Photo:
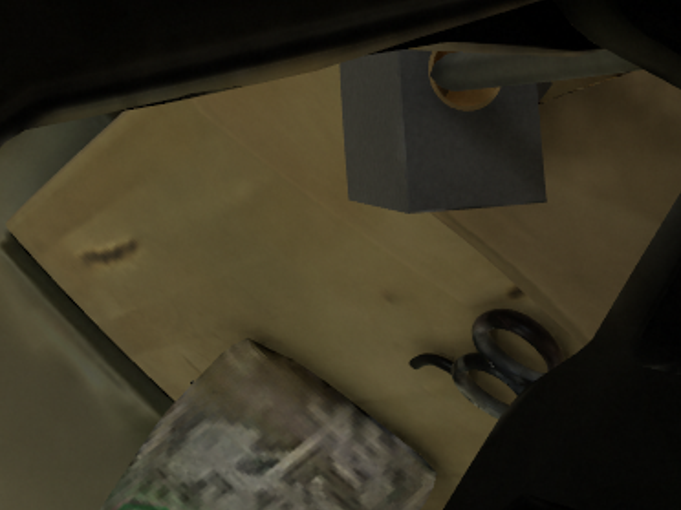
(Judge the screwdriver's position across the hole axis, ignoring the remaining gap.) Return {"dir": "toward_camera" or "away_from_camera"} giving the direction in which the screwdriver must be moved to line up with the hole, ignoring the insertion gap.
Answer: {"dir": "away_from_camera"}
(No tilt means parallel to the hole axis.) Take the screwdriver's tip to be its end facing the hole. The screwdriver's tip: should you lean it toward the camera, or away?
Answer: away
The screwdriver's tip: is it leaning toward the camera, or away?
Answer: toward
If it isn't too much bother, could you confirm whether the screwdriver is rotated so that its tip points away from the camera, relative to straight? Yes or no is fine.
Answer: No
